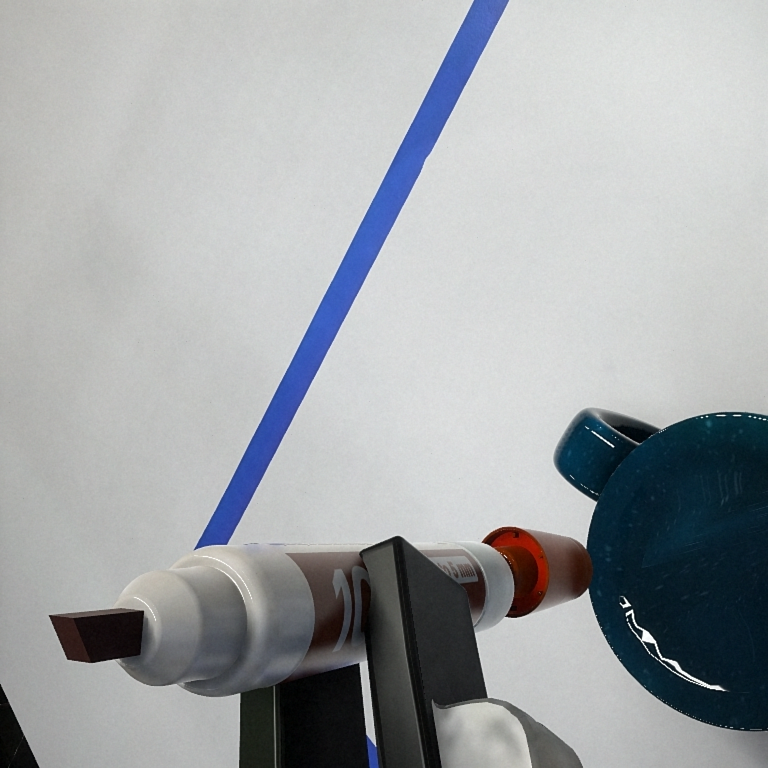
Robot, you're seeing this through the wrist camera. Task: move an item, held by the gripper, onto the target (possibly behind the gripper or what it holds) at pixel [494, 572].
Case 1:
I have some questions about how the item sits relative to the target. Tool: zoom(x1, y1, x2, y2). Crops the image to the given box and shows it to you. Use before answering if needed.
zoom(400, 530, 530, 660)
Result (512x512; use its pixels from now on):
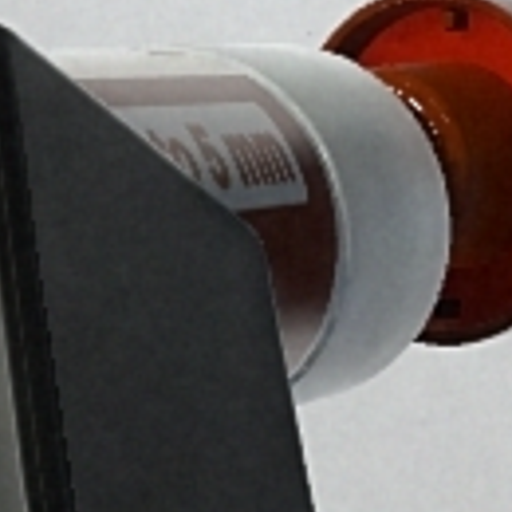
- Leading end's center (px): (284, 220)
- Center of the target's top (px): (372, 168)
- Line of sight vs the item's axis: 20°
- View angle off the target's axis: 35°
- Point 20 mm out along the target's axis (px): (134, 181)
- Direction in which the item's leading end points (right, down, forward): [0.42, 0.15, 0.89]
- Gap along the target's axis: 4.0 mm
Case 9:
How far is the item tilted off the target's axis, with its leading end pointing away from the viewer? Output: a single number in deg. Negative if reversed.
+17
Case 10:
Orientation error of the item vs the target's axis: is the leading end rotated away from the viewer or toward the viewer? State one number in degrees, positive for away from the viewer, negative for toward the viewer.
+17
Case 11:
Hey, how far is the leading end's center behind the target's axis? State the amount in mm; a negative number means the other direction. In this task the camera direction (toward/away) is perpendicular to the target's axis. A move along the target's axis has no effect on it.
+3.1
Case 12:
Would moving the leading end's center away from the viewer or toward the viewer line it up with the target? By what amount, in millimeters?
3.1 mm toward
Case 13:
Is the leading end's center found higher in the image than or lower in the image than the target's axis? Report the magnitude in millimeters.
2.4 mm lower
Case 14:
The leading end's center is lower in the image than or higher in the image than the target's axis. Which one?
Lower
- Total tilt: 17°
